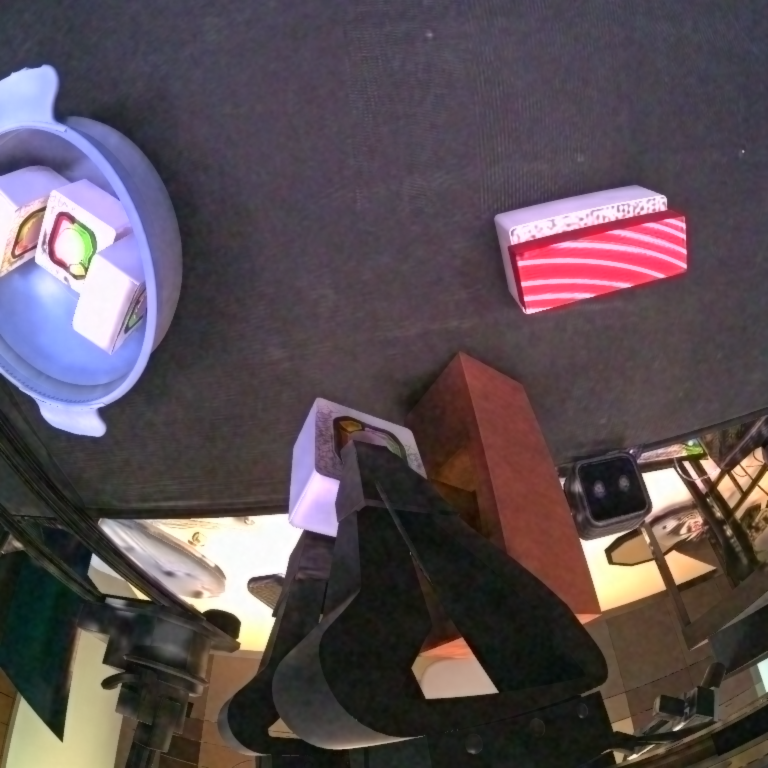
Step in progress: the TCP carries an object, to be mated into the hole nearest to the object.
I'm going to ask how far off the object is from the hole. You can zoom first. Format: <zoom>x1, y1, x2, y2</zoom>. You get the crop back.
<zoom>280, 370, 560, 650</zoom>
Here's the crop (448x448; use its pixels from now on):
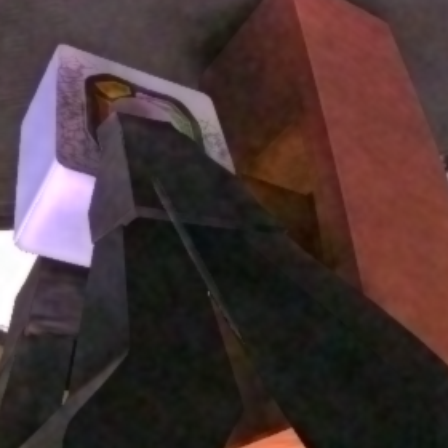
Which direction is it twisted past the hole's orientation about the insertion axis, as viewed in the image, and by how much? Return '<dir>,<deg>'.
counterclockwise,12.0
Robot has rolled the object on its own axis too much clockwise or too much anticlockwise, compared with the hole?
anticlockwise
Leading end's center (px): (202, 187)
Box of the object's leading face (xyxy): [167, 95, 250, 289]
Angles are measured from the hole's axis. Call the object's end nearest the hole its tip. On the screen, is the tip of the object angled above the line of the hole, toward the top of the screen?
Yes
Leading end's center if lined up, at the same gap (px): (198, 188)
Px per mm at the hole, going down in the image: 4.4
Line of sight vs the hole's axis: 56.5 degrees
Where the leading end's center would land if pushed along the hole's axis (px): (282, 212)
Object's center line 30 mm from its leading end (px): (69, 148)
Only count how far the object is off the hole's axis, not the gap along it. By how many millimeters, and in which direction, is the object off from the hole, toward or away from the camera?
2 mm toward the camera
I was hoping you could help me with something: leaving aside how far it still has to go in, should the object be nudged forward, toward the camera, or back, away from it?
back
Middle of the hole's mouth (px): (277, 213)
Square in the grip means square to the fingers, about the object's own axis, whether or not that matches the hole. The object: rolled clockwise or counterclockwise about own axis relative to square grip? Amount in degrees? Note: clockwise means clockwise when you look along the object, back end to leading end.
Counterclockwise, 5.6 degrees
